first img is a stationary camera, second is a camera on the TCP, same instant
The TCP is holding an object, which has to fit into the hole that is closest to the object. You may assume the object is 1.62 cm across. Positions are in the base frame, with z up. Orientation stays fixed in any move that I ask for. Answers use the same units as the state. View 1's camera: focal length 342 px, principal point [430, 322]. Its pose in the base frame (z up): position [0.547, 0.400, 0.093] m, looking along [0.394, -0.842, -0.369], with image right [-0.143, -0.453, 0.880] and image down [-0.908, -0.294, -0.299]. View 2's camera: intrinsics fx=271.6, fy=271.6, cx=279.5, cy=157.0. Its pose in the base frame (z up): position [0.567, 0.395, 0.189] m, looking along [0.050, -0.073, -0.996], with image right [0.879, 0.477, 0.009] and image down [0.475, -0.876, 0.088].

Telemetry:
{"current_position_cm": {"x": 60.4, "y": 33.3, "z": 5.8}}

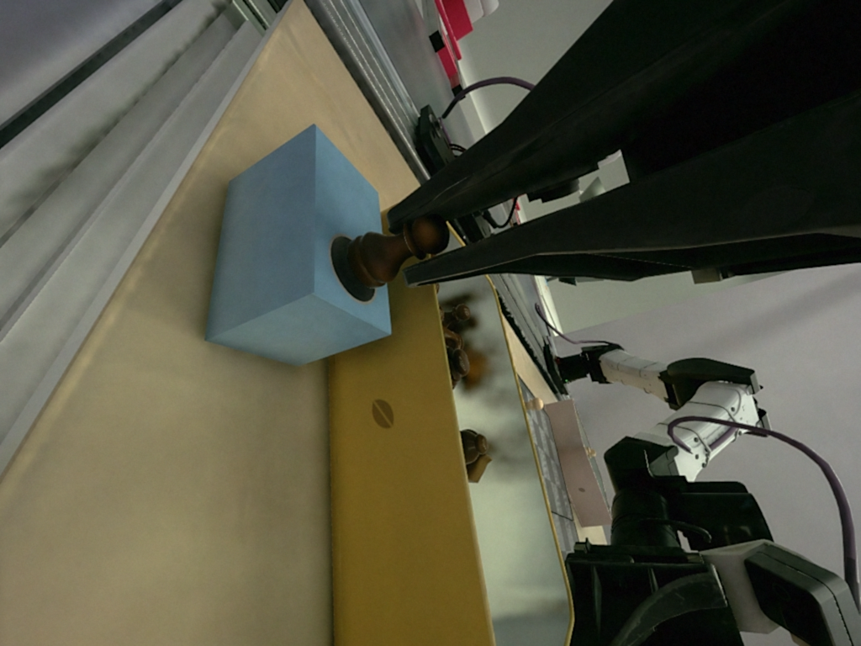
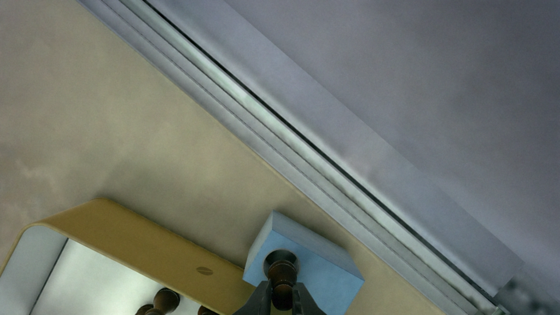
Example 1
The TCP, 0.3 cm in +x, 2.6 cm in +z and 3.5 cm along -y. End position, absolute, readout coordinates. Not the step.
{"x": 60.7, "y": 29.8, "z": 8.4}
